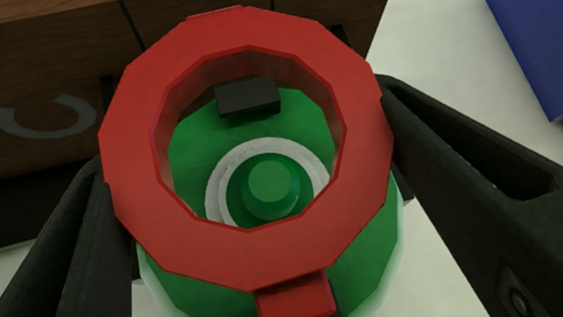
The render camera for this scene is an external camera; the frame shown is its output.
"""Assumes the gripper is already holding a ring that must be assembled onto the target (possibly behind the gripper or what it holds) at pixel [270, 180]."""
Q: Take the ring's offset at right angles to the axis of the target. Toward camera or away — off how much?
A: 2.3 mm toward the camera.
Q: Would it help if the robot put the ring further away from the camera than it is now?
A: Yes
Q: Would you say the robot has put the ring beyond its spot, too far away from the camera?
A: No
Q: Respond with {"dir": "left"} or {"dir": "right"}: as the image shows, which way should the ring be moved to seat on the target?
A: {"dir": "right"}
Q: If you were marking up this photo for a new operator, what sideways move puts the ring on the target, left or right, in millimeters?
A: Right, 4.5 mm
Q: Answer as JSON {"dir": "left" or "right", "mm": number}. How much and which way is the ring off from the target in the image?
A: {"dir": "left", "mm": 4.5}
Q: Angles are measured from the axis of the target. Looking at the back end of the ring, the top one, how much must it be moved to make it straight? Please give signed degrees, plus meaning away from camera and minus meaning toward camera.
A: +3°
